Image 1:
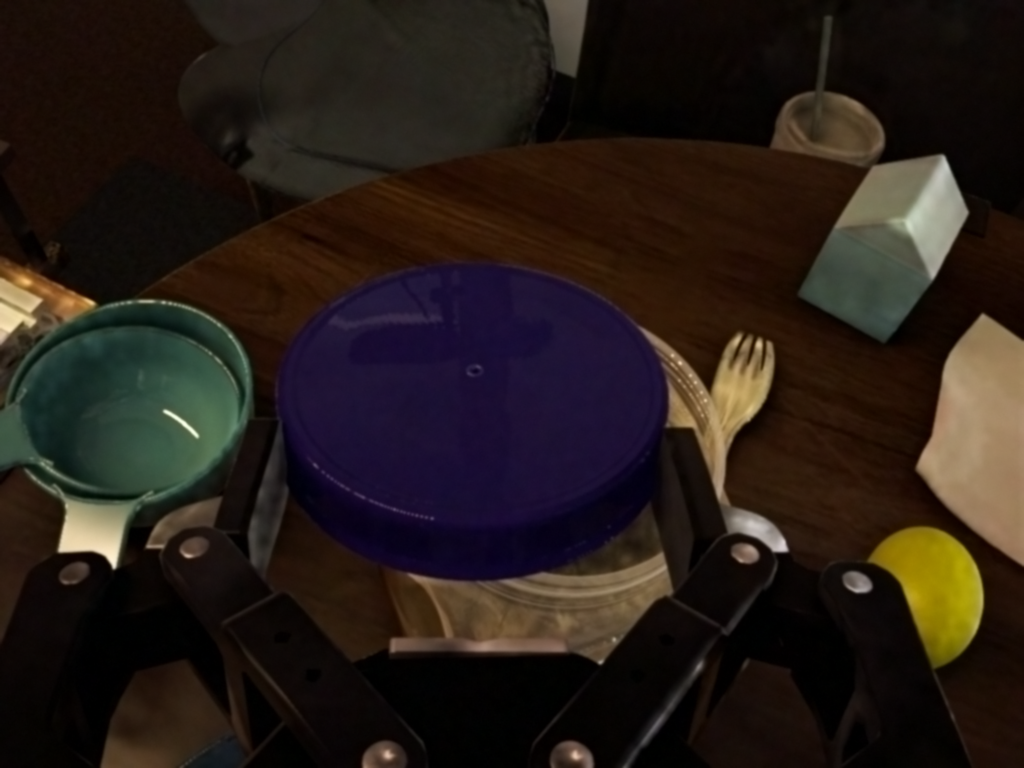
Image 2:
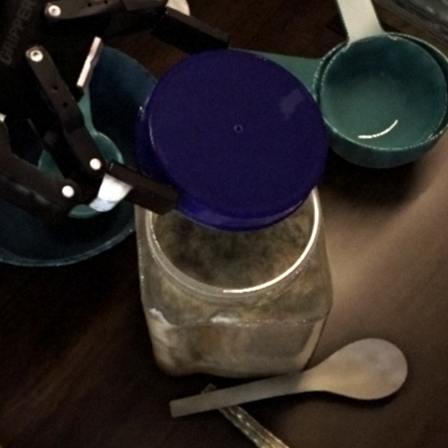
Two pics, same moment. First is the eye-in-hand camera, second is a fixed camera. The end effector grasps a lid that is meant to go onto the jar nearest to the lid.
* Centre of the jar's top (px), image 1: (568, 432)
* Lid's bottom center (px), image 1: (473, 422)
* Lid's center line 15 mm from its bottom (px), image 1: (474, 376)
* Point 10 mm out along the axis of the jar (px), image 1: (573, 414)
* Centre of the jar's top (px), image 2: (231, 211)
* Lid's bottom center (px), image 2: (227, 143)
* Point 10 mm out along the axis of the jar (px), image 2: (231, 203)
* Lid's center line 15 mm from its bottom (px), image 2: (237, 130)
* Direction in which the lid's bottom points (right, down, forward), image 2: [-0.10, 0.35, 0.93]
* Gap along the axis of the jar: 21 mm
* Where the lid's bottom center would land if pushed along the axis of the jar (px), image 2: (227, 163)
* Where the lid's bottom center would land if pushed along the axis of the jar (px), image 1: (470, 460)
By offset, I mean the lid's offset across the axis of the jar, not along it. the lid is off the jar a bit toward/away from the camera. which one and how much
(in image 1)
toward, 14 mm
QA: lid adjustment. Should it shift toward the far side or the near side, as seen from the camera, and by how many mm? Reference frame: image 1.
Far side, 14 mm
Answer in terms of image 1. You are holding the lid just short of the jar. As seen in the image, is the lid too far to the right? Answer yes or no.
No
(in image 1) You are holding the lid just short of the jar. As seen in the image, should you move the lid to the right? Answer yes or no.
Yes
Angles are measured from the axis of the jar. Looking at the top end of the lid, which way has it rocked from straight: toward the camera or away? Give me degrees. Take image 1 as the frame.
Away from the camera, 16°
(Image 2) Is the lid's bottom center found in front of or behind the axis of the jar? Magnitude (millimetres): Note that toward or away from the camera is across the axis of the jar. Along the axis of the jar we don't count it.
Behind, 28 mm
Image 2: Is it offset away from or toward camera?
Away
